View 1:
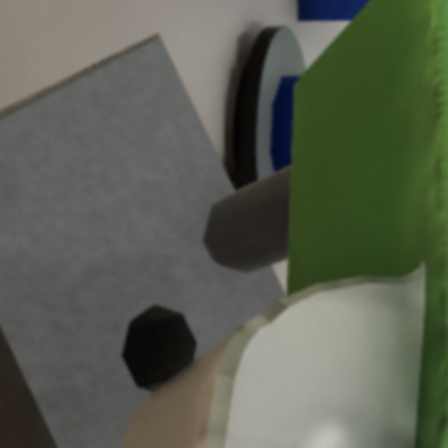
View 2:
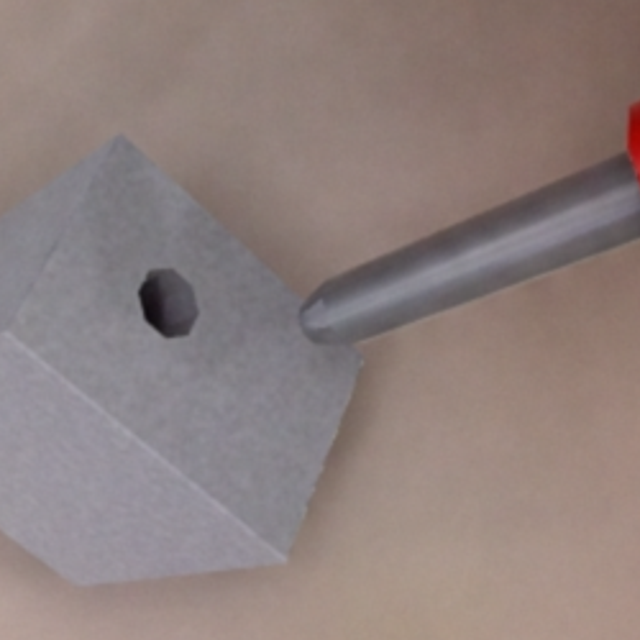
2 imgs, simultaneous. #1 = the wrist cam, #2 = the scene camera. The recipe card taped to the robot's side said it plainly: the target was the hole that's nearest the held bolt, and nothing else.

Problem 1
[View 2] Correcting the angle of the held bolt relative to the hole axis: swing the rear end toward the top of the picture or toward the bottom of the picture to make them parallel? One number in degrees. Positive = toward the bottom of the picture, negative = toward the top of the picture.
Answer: 1
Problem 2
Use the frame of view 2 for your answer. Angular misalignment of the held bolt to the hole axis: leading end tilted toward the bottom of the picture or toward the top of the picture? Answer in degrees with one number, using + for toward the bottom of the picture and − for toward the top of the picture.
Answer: 1
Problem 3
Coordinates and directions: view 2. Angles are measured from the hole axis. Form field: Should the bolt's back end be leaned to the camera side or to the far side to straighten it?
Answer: The back end should be leaned 11° to the camera side.
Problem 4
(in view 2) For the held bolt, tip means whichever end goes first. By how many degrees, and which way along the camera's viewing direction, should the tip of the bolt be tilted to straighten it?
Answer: 11° away from the camera
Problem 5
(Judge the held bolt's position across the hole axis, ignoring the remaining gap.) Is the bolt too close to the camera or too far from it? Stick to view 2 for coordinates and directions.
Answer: Too far
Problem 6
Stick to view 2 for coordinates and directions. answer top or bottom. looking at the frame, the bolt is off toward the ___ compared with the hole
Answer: bottom
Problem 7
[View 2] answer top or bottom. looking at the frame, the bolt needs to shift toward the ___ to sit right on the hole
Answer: top
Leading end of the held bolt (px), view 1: (224, 239)
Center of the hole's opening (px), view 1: (160, 349)
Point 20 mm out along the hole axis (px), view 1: (258, 327)
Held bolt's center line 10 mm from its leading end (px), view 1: (261, 223)
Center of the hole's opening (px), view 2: (169, 302)
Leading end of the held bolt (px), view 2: (310, 324)
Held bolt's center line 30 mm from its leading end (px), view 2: (552, 228)
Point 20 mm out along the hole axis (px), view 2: (273, 256)
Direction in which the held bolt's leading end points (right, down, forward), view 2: [-0.64, 0.30, 0.71]
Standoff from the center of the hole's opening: 18 mm
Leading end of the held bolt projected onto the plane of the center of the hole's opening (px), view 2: (213, 359)
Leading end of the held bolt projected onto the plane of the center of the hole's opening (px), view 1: (138, 264)
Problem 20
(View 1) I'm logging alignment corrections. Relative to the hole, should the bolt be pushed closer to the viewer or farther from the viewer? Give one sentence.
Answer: It should be pushed farther from the viewer.
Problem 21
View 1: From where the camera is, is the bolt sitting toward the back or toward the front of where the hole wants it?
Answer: front
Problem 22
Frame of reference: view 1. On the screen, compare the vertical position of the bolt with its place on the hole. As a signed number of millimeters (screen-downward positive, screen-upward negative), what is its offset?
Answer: -10 mm
